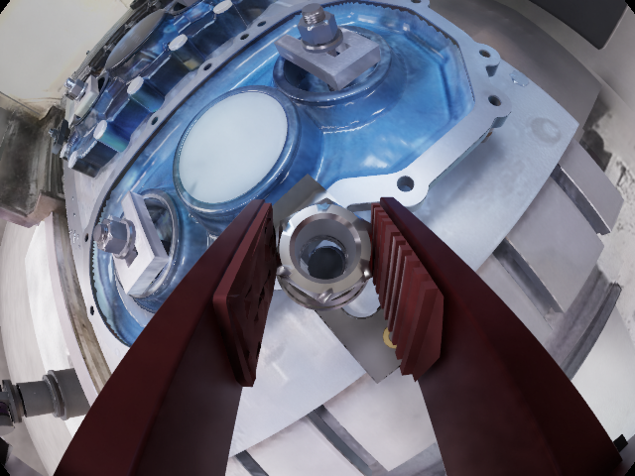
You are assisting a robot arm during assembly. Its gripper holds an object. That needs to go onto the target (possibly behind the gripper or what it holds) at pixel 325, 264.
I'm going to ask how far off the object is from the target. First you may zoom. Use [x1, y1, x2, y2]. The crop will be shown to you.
[260, 180, 410, 330]
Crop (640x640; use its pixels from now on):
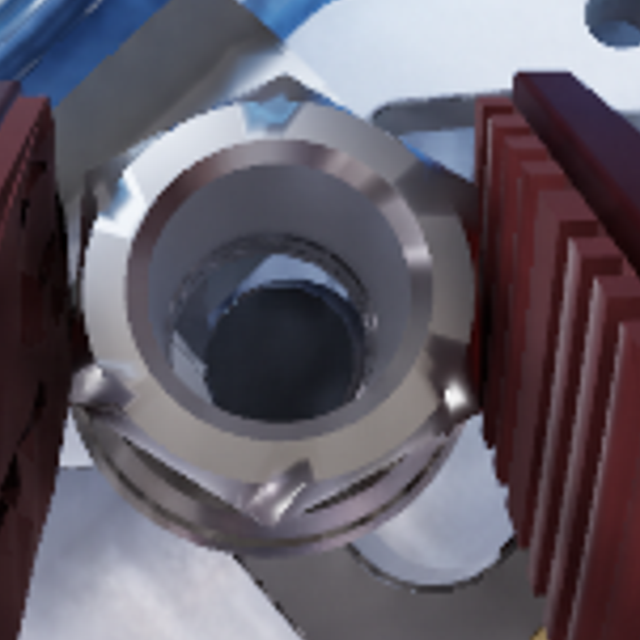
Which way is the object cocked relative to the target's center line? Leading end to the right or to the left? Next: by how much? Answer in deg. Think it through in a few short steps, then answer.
Leading end at (269, 350)
20 mm back along its center line: (277, 302)
If it were straight, that would be at (193, 315)
The difference has a component of 81.1 px to the right
At about 15.94 px/mm, that's 81.1 / 15.94 = 5.1 mm
Its rear end leans asin(5.1 / 20) = 15° that way, so its leading end points to the left
Answer: left, 15 deg
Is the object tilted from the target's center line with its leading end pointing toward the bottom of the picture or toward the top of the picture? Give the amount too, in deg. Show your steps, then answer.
Leading end at (269, 350)
20 mm back along its center line: (277, 302)
If it were straight, that would be at (193, 315)
The difference has a component of 11.7 px toward the top of the picture
At about 16.32 px/mm, that's 11.7 / 16.32 = 0.7 mm
Its rear end leans asin(0.7 / 20) = 2° that way, so its leading end points toward the bottom of the picture
Answer: down, 2 deg
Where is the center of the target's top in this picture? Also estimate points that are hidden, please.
(279, 361)
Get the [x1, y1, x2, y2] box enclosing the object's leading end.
[65, 154, 471, 556]
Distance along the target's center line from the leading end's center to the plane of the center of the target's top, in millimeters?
Hard to tell from nearly end-on: roughly 4 to 15 mm. A side view would help.
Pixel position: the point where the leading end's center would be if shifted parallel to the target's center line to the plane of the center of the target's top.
(286, 357)
